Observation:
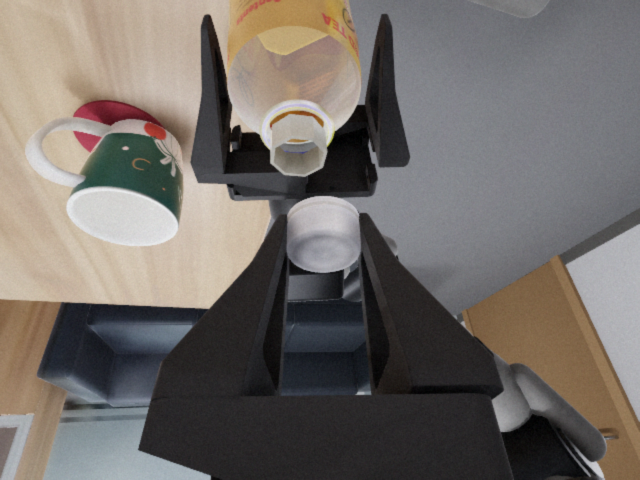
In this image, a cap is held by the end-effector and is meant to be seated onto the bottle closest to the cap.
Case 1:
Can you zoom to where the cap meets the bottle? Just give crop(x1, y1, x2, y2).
crop(190, 100, 410, 320)
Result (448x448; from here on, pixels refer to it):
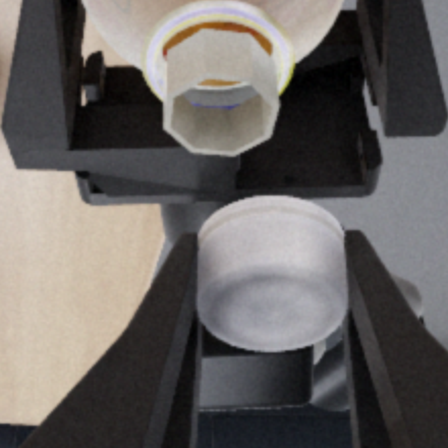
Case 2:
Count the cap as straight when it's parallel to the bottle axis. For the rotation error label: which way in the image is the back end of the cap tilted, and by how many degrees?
Left, 3.0°
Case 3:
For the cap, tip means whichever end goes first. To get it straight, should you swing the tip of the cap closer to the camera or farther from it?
closer
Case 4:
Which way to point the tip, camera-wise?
Toward the camera.
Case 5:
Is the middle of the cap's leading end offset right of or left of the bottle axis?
right
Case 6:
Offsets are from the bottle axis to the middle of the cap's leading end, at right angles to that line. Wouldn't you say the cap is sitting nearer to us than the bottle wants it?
No
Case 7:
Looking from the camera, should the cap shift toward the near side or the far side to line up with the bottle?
Near side
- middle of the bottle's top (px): [220, 117]
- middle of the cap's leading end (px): [271, 248]
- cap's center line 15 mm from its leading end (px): [272, 308]
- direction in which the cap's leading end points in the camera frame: [-0.01, -0.79, 0.61]
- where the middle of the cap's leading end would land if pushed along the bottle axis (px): [263, 159]
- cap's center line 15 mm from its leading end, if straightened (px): [276, 313]
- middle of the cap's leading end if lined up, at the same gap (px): [225, 210]
